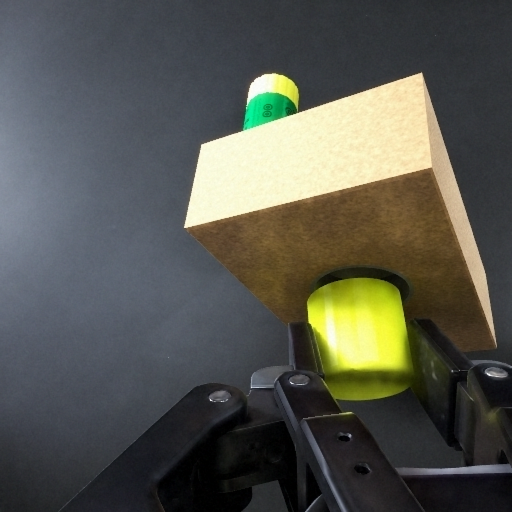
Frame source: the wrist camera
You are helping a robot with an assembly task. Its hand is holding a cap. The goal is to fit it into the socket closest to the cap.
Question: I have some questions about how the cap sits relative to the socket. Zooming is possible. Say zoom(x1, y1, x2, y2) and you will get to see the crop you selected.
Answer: zoom(240, 210, 460, 430)
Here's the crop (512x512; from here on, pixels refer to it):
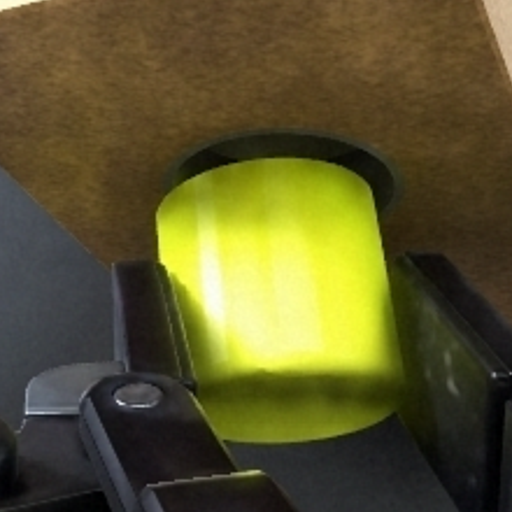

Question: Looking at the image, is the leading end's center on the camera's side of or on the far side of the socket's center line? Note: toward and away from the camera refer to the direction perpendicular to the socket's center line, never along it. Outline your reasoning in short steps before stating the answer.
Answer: Leading end at [263, 210], socket at [281, 189]
Gap along the axis ≈ 4.4 mm
Pushed straight in, it lands at [263, 183]
Its miss has a component of 6.0 px towards the camera
Scale that way ≈ 3.31 px/mm
Offset = 6.0 / 3.31 = 1.8 mm
Answer: Camera's side

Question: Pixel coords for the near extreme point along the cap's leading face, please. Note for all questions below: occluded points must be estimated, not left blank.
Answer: [262, 157]

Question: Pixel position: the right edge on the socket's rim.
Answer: [394, 190]

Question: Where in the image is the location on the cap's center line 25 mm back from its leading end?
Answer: [285, 378]

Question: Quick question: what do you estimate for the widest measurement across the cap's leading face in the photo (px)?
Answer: 217 px

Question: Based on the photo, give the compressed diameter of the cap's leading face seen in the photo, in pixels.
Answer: 97 px

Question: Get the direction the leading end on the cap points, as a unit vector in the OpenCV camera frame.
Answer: [-0.02, -0.84, 0.54]

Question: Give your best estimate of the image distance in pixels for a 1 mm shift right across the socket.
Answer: 7.0
